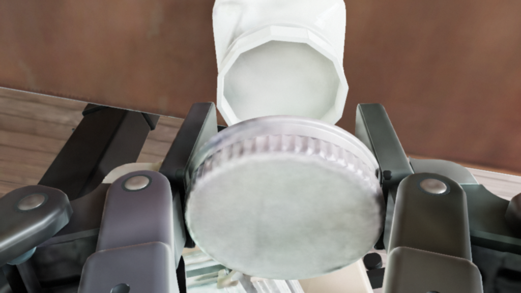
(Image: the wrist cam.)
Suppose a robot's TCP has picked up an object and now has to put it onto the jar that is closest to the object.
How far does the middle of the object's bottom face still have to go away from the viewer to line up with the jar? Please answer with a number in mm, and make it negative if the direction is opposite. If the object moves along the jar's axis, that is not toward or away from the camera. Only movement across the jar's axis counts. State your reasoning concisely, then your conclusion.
Leading end at (283, 191), jar at (281, 97)
Gap along the axis ≈ 35.6 mm
Pushed straight on, it lands at (280, 108)
Its miss has a component of 10.8 px away from the viewer
Scale that way ≈ 2.92 px/mm
Offset = 10.8 / 2.92 = 3.7 mm
Answer: -3.7
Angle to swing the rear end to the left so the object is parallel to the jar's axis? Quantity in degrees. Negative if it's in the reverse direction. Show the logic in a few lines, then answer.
Leading end at (283, 191)
10 mm back along its center line: (283, 226)
If it were straight, that would be at (284, 224)
The difference has a component of 1.2 px to the left
At about 4.74 px/mm, that's 1.2 / 4.74 = 0.3 mm
Its rear end leans asin(0.3 / 10) = 2° that way, so its leading end points to the right
Answer: -2
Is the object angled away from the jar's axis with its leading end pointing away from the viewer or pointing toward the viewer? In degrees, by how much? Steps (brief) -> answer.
If it were straight, the object would be seen about 43° from end-on
It's seen about 47° from end-on
Its rear end leans 47 - 43 = 4° away from the viewer, so its leading end points toward the viewer
Answer: Toward, 4°
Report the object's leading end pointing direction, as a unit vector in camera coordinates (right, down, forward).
[0.04, -0.66, 0.75]
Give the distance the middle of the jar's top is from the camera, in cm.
12.4 cm
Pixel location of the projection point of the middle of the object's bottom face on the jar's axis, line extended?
(284, 179)
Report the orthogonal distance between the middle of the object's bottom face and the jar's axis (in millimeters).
3.7 mm
